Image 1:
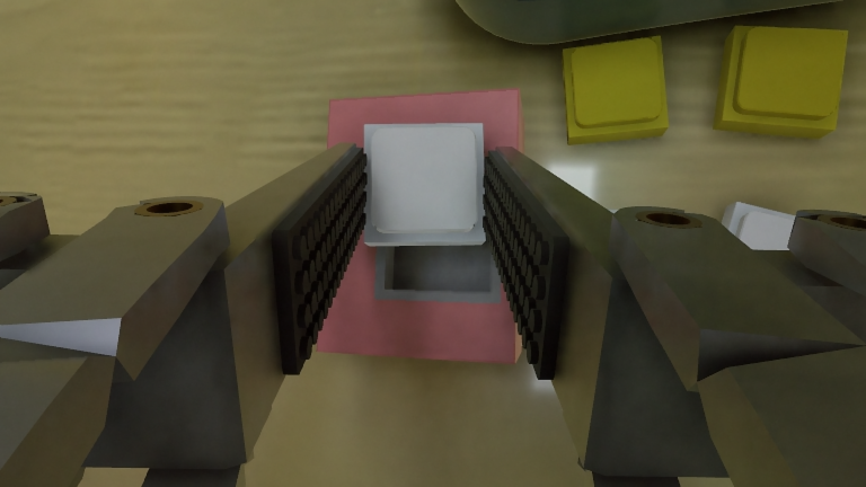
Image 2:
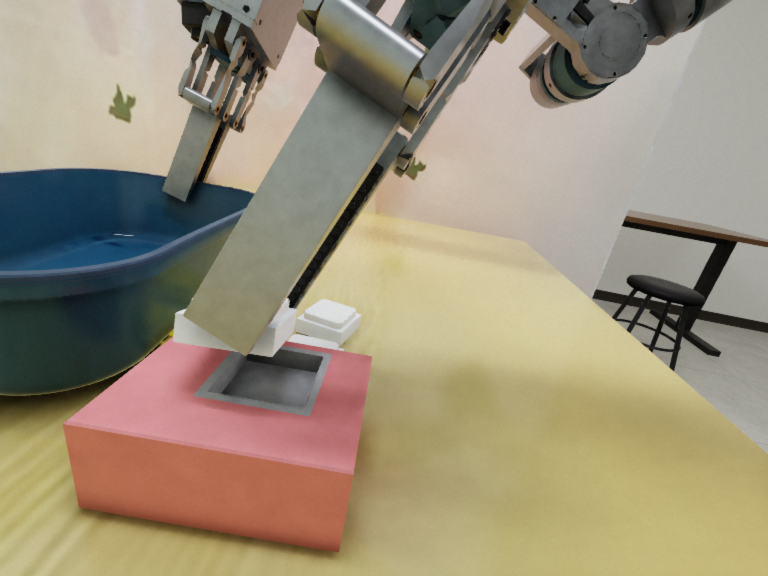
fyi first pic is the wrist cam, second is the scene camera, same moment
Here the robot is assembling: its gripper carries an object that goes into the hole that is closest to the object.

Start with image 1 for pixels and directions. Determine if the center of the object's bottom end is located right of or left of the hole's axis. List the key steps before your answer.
Leading end at [424, 189], hole at [437, 237]
Gap along the axis ≈ 13.5 mm
Pushed straight in, it lands at [435, 198]
Its miss has a component of 2.1 px left
Scale that way ≈ 3.24 px/mm
Offset = 2.1 / 3.24 = 0.6 mm
So: Left

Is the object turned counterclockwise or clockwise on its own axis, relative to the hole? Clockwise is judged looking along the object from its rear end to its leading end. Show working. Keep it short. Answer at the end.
Across its leading end, its midline runs from [368, 190] to [480, 189]
Matched to the hole, that would run from [368, 187] to [480, 191]
So it's rolled about 3° counterclockwise
So: Counterclockwise

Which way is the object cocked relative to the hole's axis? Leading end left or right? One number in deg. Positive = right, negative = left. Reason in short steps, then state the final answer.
Leading end at [424, 189]
10 mm back along its center line: [424, 181]
If it were straight, that would be at [415, 181]
The difference has a component of 8.8 px right
At about 3.77 px/mm, that's 8.8 / 3.77 = 2.3 mm
Its rear end leans asin(2.3 / 10) = 13° that way, so its leading end points left
So: -13

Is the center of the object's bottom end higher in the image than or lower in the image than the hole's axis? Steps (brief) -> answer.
Leading end at [424, 189], hole at [437, 237]
Gap along the axis ≈ 13.5 mm
Pushed straight in, it lands at [435, 198]
Its miss has a component of 38.4 px up in the image
Scale that way ≈ 3.28 px/mm
Offset = 38.4 / 3.28 = 11.7 mm
So: Higher
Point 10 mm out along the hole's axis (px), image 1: [429, 233]
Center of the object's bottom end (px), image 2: [240, 336]
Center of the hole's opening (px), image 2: [271, 372]
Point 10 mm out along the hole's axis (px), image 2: [273, 349]
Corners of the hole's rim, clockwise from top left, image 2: [246, 343], [323, 356], [303, 408], [207, 391]
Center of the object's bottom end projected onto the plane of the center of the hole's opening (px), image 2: [239, 368]
